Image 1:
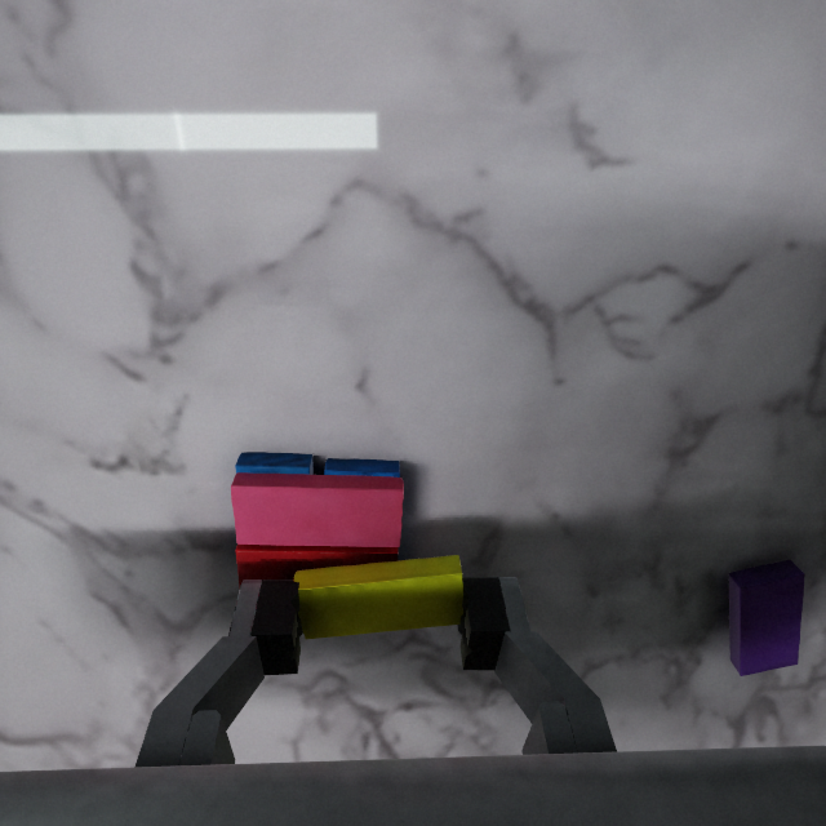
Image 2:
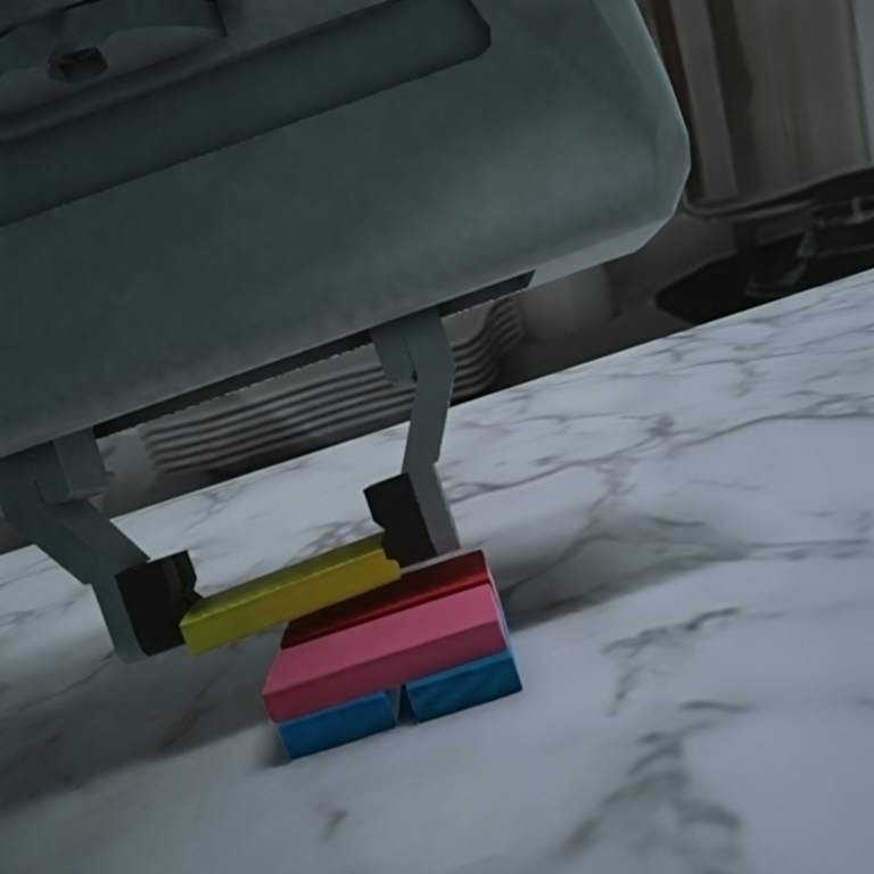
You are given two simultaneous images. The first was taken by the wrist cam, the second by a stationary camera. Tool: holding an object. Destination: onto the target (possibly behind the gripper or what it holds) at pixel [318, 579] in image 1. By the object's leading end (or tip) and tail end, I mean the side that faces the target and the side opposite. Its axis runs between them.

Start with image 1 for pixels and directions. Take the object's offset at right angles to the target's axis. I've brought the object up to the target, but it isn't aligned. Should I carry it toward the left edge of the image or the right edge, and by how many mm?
The left edge, 17 mm
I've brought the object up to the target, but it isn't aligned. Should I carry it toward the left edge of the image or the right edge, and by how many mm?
The left edge, 17 mm
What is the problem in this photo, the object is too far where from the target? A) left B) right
B
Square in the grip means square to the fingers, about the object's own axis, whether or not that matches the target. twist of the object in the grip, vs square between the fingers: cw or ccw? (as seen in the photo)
ccw
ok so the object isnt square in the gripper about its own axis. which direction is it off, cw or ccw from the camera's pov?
ccw
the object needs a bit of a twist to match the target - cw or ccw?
cw
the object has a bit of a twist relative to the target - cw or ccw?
ccw
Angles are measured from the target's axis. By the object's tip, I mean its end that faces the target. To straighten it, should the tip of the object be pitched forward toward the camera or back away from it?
The tip should be pitched back away from the camera.
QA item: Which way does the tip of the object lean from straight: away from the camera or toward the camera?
The tip leans 4° toward the camera.
